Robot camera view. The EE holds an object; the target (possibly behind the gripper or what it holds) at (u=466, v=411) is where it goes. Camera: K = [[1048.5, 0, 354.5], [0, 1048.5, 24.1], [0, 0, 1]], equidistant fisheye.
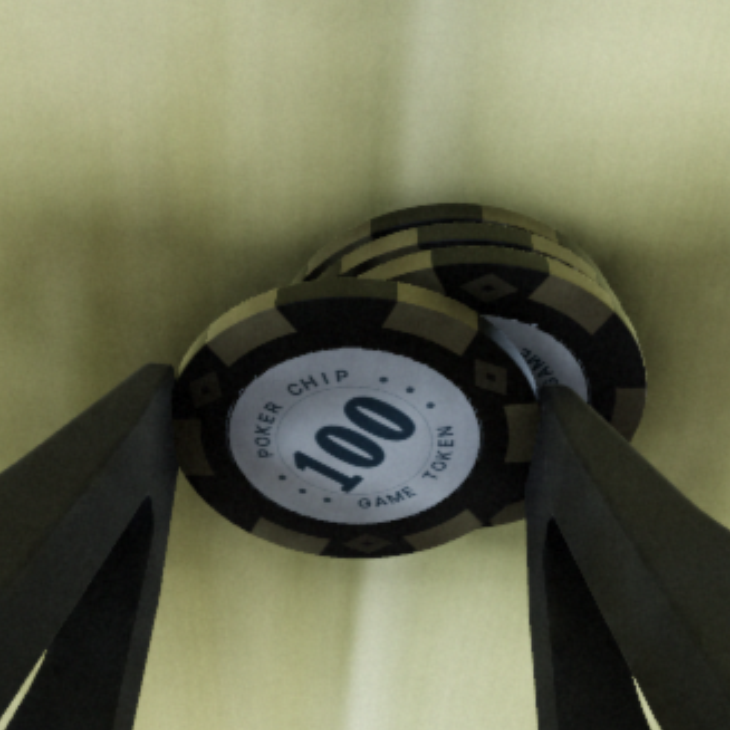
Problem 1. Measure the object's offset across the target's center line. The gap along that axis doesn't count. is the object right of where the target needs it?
no
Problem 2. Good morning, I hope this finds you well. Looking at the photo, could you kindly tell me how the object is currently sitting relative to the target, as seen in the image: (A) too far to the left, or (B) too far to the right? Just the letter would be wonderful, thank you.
A
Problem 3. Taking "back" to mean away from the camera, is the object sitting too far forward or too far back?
too far back
